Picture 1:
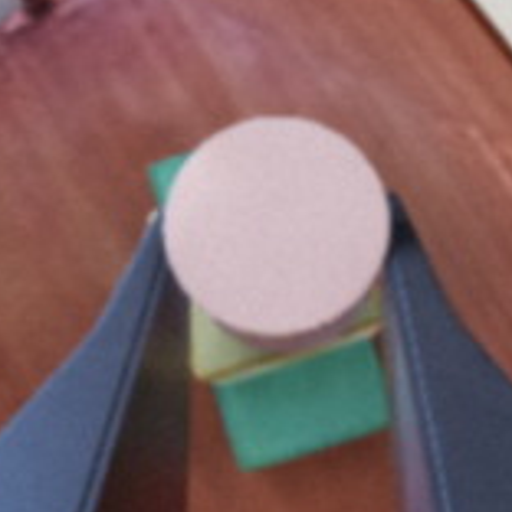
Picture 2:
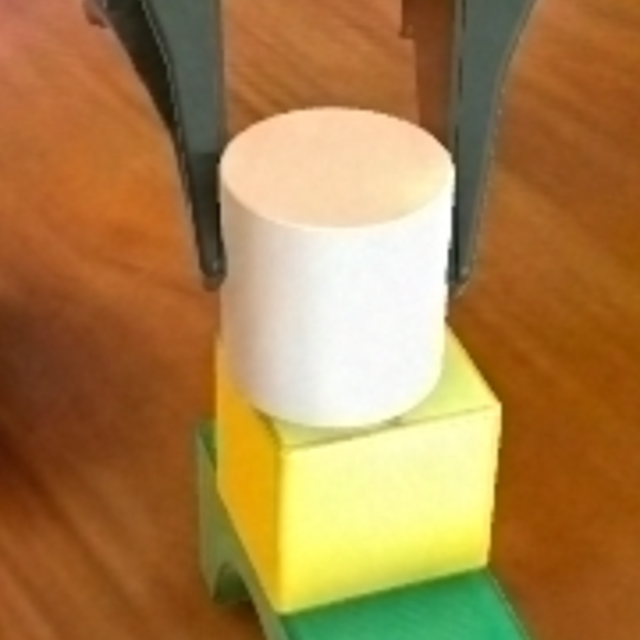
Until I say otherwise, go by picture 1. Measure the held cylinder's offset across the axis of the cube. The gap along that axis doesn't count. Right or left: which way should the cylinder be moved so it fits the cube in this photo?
left
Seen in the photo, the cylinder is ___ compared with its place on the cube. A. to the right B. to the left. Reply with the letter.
A
